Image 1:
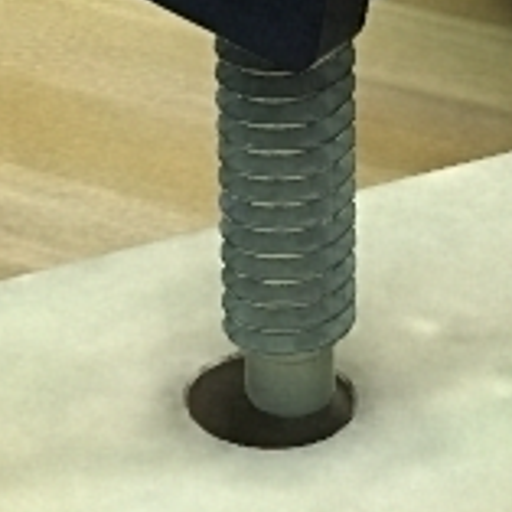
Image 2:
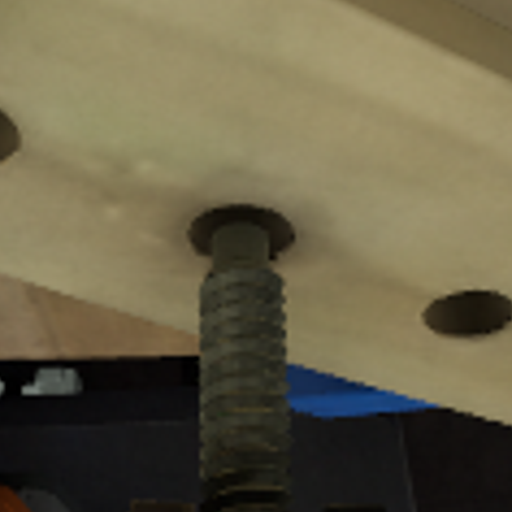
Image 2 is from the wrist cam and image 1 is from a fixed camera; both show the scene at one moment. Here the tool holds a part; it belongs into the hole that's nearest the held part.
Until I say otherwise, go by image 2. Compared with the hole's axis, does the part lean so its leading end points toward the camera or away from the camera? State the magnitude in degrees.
Toward, 2°

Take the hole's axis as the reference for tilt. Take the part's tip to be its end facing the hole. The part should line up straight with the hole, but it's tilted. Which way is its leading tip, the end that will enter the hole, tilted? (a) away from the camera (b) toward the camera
b

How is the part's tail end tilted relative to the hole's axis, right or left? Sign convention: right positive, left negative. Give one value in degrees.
1

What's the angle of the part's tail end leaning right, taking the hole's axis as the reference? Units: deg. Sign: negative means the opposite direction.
1

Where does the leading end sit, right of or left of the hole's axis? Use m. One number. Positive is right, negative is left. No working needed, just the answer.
-0.0001

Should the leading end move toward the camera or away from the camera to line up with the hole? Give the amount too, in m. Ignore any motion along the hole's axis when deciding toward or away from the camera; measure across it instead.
Away, 0.0019 m

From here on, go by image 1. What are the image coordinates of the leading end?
[290, 394]

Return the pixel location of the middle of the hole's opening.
[269, 398]

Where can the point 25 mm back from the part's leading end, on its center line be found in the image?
[286, 139]

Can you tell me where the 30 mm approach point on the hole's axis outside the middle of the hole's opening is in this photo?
[278, 90]

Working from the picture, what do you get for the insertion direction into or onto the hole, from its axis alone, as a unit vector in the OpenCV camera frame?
[0.06, 0.84, 0.54]

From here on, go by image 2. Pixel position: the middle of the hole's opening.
[240, 236]

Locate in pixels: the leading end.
[239, 235]

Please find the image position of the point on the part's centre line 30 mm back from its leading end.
[245, 448]

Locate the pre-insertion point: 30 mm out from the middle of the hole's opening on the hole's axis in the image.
[240, 443]

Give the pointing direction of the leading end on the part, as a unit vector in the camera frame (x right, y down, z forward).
[-0.01, -0.79, 0.61]

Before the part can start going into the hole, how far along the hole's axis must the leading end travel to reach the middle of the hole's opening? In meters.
0.0011 m

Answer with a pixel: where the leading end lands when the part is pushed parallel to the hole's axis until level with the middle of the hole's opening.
[239, 228]

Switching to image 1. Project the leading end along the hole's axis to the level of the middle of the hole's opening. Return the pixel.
[290, 405]

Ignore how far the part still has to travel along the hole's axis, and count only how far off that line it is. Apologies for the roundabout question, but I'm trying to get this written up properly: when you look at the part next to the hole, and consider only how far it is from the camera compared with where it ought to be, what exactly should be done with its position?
Move it farther from the camera
